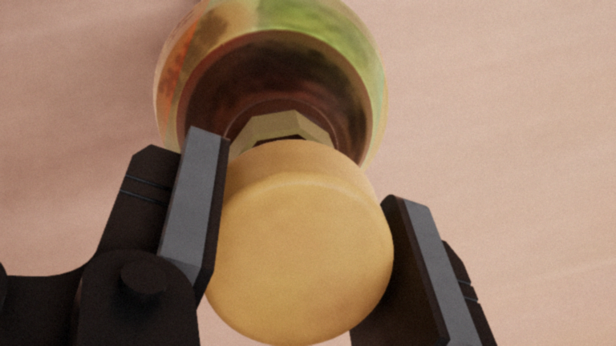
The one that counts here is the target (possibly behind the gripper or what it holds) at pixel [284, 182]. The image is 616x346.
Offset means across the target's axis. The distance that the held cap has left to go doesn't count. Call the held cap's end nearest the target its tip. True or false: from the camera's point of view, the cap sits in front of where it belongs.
True

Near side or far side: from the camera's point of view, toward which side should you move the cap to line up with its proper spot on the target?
Far side

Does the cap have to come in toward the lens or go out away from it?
out
